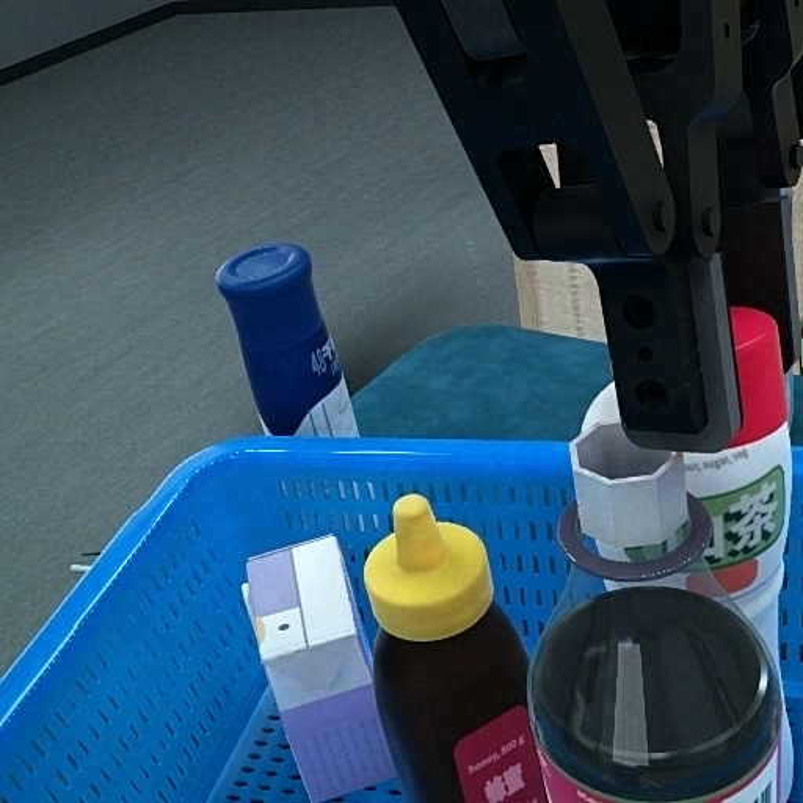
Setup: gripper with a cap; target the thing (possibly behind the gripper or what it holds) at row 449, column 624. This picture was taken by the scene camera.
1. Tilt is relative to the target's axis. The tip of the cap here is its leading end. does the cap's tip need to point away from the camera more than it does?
yes
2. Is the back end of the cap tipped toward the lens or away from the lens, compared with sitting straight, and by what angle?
Away from the lens, 11°
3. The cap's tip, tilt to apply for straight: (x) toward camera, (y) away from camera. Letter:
y
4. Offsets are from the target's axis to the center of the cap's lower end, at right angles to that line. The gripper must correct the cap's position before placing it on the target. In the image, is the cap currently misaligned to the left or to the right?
To the right
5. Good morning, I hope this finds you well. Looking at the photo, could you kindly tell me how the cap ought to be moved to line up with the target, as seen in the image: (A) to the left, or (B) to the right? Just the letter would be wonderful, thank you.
A
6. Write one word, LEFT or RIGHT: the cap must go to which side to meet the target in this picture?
LEFT
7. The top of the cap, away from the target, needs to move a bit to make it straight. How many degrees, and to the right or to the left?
5° to the right
